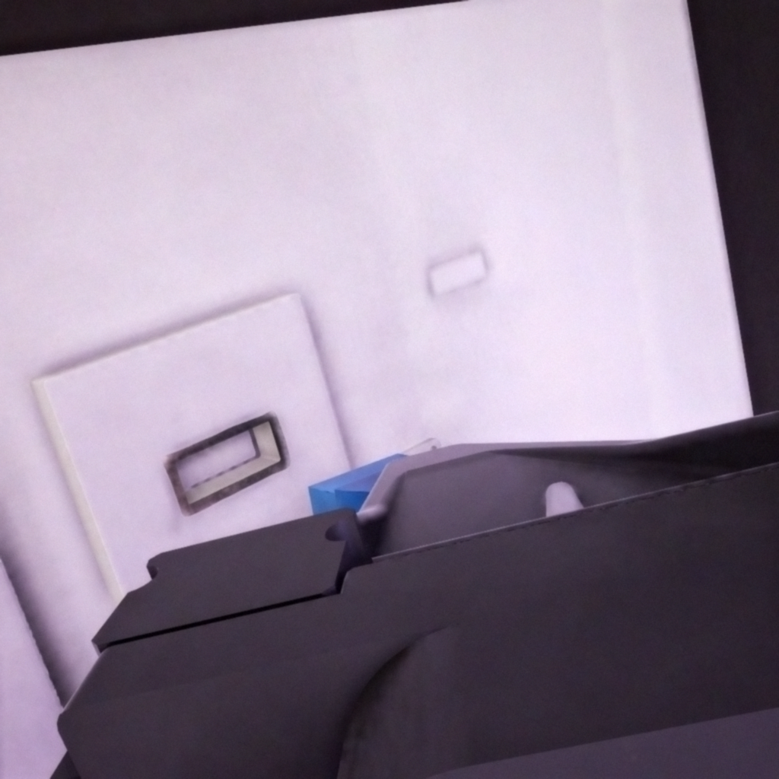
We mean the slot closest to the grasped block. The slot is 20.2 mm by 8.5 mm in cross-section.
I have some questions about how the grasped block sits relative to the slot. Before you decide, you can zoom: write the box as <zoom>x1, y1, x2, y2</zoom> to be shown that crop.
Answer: <zoom>90, 250, 500, 660</zoom>
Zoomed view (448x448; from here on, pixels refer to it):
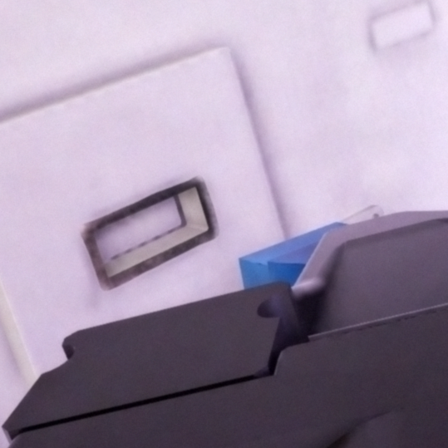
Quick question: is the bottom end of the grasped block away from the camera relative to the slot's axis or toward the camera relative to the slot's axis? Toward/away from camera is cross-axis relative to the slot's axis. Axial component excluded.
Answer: away
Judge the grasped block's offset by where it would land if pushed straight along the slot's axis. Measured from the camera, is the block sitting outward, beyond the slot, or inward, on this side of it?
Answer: Outward
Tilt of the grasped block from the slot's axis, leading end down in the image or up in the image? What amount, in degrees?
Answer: 0°
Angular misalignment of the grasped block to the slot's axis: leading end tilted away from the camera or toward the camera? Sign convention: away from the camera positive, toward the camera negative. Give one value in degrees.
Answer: -1
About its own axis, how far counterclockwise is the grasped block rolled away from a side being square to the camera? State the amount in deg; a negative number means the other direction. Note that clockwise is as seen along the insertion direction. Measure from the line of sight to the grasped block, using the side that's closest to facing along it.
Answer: 29
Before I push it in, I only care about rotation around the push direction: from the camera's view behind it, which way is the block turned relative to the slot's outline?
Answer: Clockwise
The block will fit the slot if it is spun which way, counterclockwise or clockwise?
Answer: counterclockwise
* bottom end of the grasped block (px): x=293, y=260
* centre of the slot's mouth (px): x=154, y=230
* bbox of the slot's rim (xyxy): [91, 184, 211, 280]
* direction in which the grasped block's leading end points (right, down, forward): [-0.61, -0.05, 0.79]
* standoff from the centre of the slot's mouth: 26.9 mm
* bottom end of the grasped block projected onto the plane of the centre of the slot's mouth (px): x=202, y=239
